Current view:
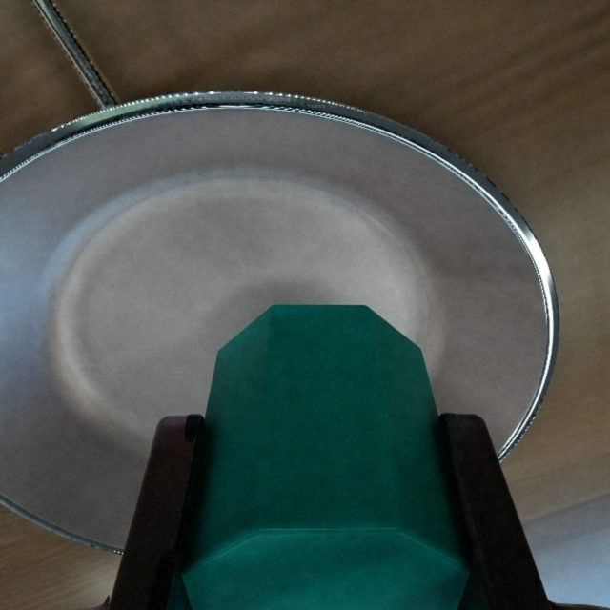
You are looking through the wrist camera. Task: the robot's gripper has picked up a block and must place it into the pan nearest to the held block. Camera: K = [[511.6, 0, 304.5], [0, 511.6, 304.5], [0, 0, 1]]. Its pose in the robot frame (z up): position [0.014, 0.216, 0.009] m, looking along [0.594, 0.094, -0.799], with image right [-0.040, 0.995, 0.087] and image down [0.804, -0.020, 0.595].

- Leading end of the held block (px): [319, 376]
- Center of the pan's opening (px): [252, 413]
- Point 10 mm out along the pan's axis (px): [252, 450]
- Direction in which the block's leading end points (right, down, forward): [0.00, -0.62, 0.79]
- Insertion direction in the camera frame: [-0.09, -0.59, 0.80]
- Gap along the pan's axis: 0.0066 m
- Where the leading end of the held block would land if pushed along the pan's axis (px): [315, 353]
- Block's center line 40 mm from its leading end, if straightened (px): [351, 589]
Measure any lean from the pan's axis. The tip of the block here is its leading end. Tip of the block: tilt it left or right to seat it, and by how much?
Left by 5°
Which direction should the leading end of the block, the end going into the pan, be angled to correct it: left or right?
left
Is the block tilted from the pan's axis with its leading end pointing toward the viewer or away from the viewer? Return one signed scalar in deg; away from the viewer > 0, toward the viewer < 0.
-1
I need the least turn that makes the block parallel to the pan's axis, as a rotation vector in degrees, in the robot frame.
[-5, -2, 0]
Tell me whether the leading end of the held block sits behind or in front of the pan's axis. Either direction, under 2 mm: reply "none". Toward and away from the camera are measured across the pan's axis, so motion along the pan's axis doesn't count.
In front
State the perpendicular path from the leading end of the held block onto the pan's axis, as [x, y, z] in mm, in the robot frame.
[17.3, -13.3, 0.0]
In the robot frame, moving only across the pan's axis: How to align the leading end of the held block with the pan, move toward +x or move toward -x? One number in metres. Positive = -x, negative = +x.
-0.0173
